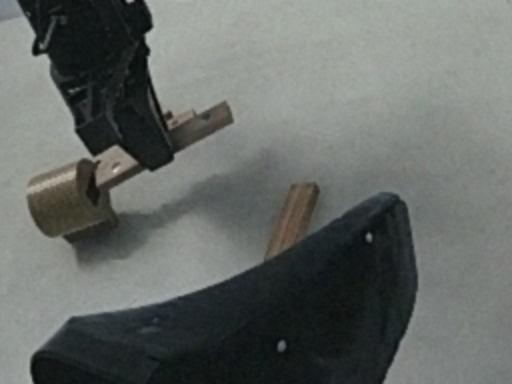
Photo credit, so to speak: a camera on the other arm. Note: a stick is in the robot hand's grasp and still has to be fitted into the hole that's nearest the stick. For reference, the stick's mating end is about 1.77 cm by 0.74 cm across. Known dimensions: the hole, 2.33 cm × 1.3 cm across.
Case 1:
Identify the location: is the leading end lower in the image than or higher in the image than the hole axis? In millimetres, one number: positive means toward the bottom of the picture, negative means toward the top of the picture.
-3.3
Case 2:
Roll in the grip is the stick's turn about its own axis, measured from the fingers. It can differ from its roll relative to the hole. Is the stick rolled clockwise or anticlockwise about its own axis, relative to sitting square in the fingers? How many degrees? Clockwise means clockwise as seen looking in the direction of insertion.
Hard to tell from this view: somewhere between 5 degrees clockwise and 29 degrees anticlockwise. I'd look again from closer, or from another side.
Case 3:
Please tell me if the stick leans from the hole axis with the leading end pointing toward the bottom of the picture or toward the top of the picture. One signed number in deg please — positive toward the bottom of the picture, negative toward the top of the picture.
8
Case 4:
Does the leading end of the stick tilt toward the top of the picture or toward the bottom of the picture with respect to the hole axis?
down
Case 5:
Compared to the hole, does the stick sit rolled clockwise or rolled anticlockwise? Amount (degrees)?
Can't tell exactly from this view: somewhere between 5 degrees clockwise and 29 degrees anticlockwise. A closer look or another angle would help.
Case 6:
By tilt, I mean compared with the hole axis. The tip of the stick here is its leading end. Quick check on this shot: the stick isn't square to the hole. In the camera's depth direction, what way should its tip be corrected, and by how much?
Away from the camera, 12°
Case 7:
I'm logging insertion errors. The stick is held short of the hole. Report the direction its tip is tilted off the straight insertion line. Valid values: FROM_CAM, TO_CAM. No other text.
TO_CAM
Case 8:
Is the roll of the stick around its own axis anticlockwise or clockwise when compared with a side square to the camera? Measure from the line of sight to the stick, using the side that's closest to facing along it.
anticlockwise
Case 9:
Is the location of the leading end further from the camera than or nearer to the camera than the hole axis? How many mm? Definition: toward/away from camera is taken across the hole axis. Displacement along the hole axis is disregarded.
Hard to tell from this view: probably between 8.0 mm nearer and 4.0 mm further. A closer look or another angle would help.
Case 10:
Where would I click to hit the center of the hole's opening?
(94, 189)
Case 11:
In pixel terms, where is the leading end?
(98, 182)
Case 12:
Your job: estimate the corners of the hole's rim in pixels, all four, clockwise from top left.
(92, 170), (102, 184), (96, 208), (85, 194)
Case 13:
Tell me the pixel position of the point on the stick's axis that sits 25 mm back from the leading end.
(127, 166)
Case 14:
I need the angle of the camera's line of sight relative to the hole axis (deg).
59
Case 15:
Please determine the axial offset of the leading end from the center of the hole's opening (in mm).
5.0
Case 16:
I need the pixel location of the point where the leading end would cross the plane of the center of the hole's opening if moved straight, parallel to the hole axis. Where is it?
(92, 184)
